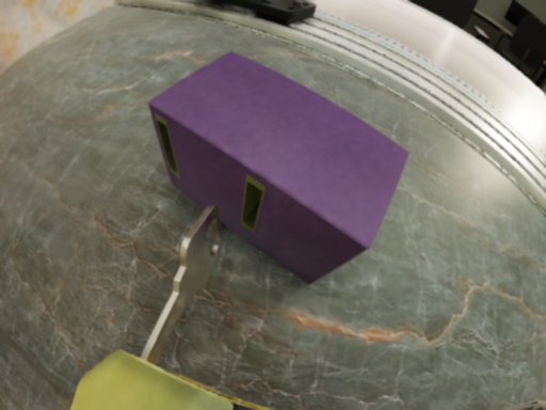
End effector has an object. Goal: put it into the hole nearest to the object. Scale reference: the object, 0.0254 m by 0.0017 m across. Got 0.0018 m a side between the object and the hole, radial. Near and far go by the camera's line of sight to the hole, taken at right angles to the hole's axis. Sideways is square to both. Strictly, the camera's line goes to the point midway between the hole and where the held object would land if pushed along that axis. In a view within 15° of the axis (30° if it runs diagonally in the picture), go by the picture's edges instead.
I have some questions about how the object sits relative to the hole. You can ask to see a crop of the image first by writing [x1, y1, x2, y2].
[0, 70, 340, 410]
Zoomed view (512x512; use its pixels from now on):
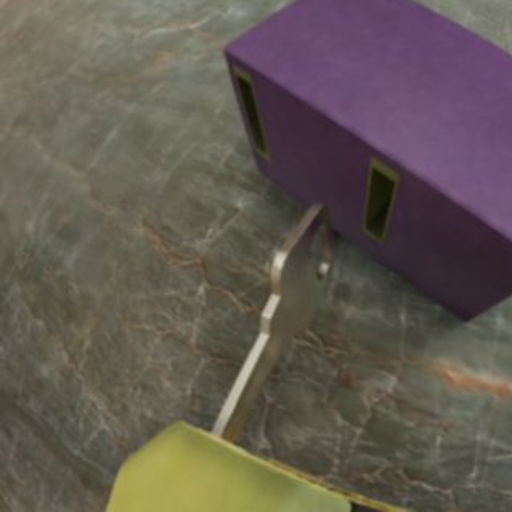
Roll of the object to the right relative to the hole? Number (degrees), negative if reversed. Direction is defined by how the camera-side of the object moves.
-11
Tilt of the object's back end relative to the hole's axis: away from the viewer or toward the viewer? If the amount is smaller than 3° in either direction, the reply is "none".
toward
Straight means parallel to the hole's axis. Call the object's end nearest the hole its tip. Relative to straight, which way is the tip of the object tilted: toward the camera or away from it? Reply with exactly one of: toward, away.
away
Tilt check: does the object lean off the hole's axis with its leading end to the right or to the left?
left
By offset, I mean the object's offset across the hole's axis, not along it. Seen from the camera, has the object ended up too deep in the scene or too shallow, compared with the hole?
Too shallow
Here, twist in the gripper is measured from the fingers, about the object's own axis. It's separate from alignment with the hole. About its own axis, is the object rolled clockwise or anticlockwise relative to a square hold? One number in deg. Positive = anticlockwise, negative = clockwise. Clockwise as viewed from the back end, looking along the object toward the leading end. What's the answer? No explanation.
-9
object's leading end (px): (329, 230)
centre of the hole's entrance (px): (377, 208)
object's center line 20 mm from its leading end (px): (283, 317)
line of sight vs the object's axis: 58°
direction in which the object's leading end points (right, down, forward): [0.29, -0.70, 0.65]
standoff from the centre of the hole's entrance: 12 mm
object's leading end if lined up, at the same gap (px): (342, 250)
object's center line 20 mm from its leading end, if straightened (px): (262, 309)
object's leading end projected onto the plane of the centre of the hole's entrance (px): (367, 187)
